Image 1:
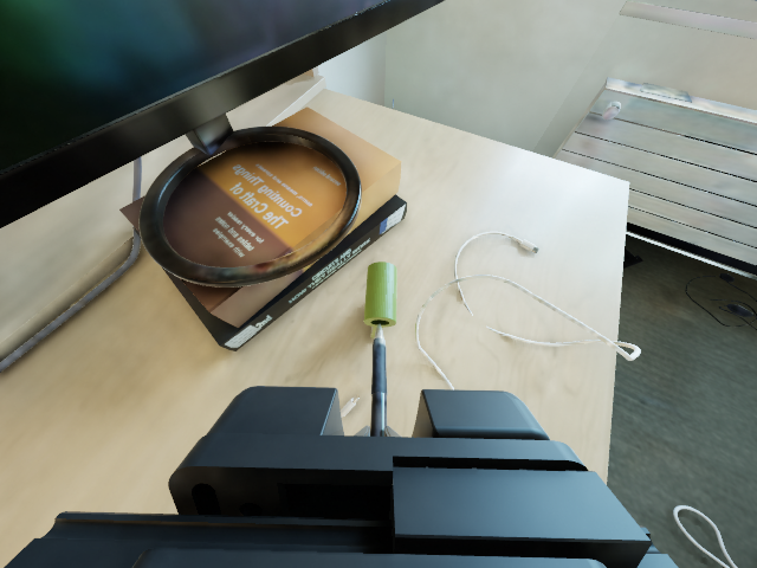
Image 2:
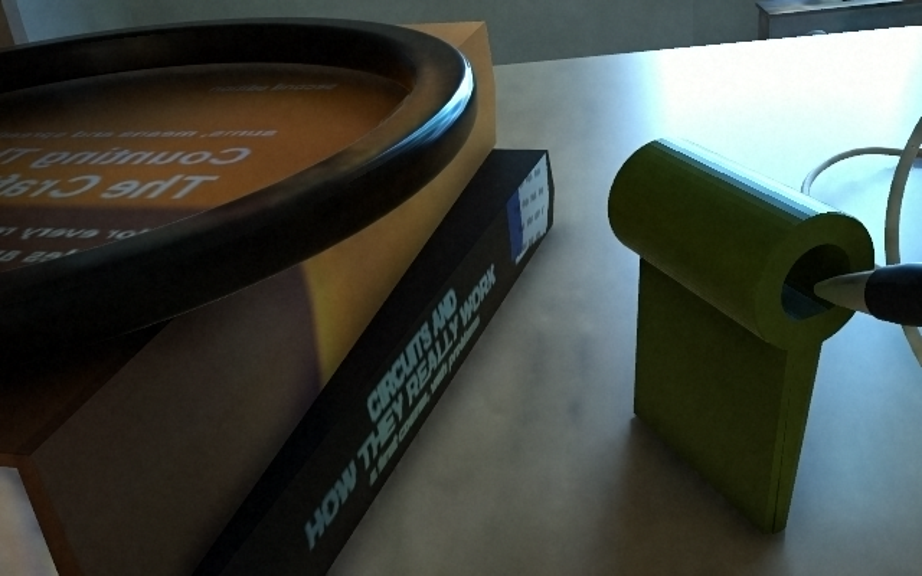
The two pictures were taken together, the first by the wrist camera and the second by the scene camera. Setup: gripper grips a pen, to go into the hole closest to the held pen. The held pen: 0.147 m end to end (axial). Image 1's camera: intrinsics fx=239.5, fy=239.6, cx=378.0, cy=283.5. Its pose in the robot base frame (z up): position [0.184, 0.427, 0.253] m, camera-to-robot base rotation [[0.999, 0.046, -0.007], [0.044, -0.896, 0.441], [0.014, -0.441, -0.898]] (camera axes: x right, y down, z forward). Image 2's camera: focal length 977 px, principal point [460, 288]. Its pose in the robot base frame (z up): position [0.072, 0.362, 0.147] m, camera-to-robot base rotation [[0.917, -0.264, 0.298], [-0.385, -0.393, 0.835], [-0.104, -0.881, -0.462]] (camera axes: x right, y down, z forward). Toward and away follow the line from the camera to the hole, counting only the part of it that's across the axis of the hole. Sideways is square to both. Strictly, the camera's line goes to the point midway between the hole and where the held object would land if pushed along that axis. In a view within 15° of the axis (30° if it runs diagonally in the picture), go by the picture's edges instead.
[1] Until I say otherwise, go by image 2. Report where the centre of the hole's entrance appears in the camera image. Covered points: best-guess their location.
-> [816, 284]
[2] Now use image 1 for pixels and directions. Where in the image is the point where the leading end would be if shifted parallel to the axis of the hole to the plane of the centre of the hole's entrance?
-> [379, 322]
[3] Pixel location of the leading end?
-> [379, 324]
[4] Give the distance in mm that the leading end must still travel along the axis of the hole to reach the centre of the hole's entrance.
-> 1.7 mm
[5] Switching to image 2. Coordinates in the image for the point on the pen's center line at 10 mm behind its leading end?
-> [859, 291]
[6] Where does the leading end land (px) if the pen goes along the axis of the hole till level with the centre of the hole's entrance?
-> [813, 285]
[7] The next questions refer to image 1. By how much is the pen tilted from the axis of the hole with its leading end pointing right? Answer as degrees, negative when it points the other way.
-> -1.2
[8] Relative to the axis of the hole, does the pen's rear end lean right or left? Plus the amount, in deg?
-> 1.2 degrees right
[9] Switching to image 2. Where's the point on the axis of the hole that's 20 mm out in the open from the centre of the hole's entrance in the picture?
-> [898, 330]
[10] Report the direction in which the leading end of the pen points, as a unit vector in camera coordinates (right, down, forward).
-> [-0.34, -0.05, 0.94]
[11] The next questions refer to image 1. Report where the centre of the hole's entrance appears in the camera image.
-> [380, 322]
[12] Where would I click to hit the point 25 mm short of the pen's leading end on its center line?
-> [378, 351]
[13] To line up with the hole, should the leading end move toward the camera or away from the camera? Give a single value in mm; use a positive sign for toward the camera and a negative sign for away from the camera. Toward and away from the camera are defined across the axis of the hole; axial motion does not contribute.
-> 0.1
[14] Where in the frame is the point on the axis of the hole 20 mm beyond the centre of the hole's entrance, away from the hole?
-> [379, 346]
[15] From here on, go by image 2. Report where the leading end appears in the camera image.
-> [819, 289]
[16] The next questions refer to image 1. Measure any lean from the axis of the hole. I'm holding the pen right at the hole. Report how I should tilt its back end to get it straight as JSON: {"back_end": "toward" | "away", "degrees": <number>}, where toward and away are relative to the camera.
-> {"back_end": "away", "degrees": 21.0}
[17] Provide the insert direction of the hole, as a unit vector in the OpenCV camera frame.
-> [0.04, -0.90, 0.44]
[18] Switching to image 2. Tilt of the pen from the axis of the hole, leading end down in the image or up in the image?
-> down
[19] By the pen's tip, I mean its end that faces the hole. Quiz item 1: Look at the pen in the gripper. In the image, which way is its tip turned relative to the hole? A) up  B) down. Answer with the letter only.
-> B
